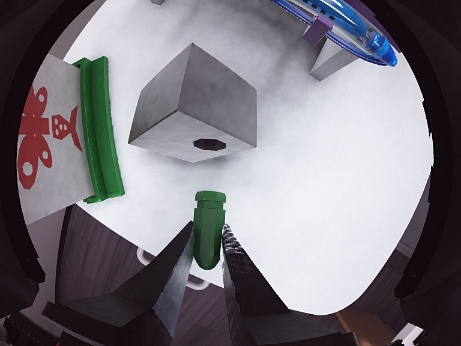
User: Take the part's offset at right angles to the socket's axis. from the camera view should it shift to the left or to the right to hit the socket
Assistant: to the left

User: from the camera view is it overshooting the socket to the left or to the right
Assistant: to the right

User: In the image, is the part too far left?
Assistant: No

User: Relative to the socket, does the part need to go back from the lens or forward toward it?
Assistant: Forward toward the lens, 8.9 mm.

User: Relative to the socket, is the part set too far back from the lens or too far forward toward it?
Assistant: Too far back from the lens, 8.9 mm.
